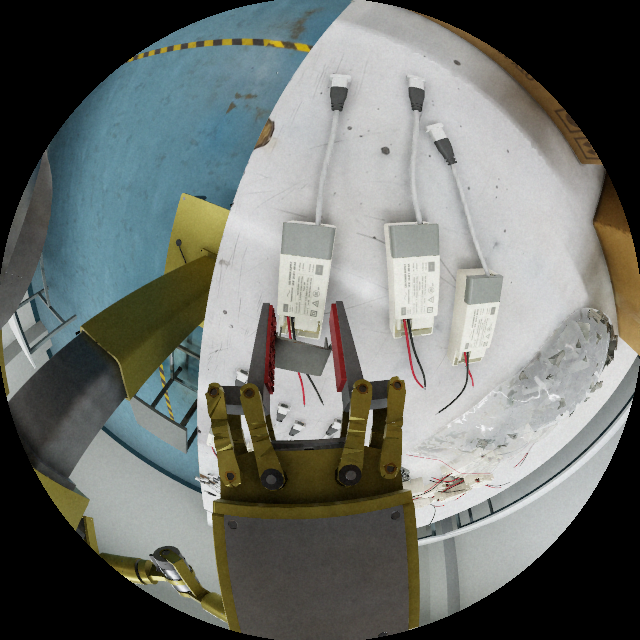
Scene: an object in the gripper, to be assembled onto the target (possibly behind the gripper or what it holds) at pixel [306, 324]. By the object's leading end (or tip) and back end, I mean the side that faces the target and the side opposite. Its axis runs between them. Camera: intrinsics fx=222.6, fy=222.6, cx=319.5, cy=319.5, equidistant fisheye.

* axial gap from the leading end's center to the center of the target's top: 30.8 mm
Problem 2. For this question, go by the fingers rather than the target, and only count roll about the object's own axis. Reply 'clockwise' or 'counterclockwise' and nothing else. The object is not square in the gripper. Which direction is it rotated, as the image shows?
clockwise
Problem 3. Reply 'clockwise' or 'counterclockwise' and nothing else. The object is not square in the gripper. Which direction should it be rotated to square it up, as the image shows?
counterclockwise
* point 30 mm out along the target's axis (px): (300, 343)
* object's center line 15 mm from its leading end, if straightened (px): (296, 356)
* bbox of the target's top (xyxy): [294, 316, 318, 332]
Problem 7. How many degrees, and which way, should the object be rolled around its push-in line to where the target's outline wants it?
11.3° counterclockwise.
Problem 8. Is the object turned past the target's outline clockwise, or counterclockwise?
clockwise
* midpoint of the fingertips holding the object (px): (302, 314)
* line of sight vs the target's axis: 30.7°
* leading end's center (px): (300, 344)
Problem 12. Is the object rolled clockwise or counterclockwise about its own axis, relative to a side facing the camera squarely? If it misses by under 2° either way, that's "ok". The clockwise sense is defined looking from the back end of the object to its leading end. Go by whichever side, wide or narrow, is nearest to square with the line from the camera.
clockwise
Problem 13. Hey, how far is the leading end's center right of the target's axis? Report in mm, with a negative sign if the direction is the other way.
0.2
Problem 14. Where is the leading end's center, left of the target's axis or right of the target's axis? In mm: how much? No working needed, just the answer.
right, 0.2 mm
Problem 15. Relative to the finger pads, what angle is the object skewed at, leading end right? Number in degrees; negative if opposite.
0.4
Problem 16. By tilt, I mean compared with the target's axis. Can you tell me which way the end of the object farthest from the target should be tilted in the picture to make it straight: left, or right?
Left
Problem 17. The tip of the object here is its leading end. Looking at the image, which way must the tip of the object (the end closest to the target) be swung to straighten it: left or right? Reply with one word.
right
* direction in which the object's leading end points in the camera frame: [-0.08, -0.45, 0.89]
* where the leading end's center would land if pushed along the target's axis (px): (306, 324)
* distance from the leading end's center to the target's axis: 0.2 mm
